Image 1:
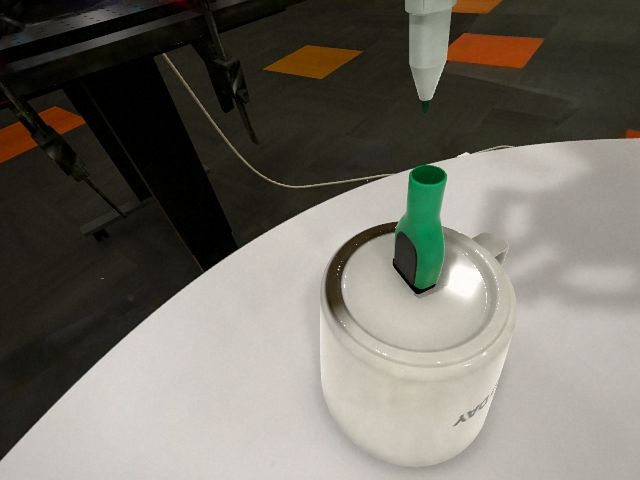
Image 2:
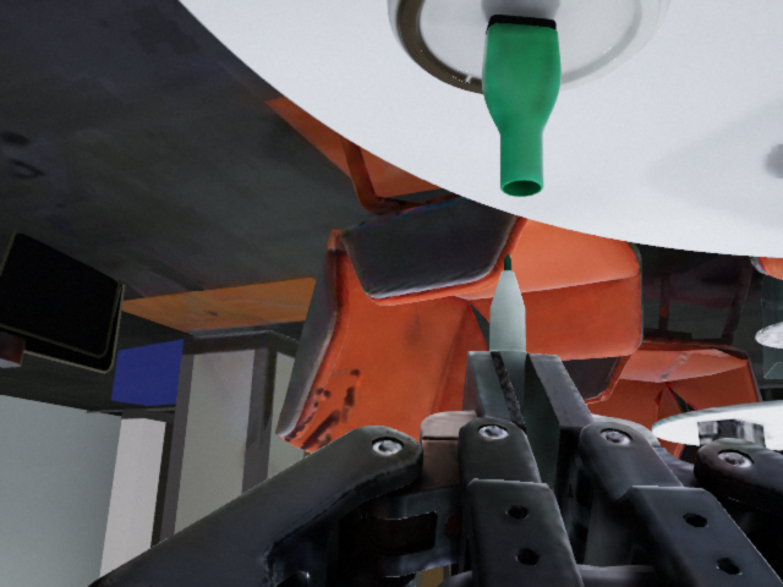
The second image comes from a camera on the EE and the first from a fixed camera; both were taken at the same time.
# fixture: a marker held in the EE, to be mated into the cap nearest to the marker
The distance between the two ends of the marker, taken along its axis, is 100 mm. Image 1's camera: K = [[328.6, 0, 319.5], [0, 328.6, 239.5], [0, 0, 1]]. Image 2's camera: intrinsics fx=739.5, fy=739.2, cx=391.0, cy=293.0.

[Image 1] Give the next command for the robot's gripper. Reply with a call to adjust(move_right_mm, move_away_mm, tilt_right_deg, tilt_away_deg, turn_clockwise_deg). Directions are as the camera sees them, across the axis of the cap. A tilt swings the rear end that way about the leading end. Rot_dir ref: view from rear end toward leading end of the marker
adjust(2.8, -2.2, 3, 4, 0)
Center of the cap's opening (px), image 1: (428, 174)
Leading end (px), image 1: (424, 116)
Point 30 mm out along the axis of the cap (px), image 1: (443, 65)
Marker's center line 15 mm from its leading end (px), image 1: (427, 56)
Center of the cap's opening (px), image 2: (521, 188)
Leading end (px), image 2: (507, 251)
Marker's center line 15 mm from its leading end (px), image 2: (507, 312)
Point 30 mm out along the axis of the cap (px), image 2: (522, 303)
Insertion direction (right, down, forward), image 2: [0.04, -0.96, 0.29]
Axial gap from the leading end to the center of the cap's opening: 16.8 mm
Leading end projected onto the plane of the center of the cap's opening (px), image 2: (507, 188)
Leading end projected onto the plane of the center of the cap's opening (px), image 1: (418, 169)
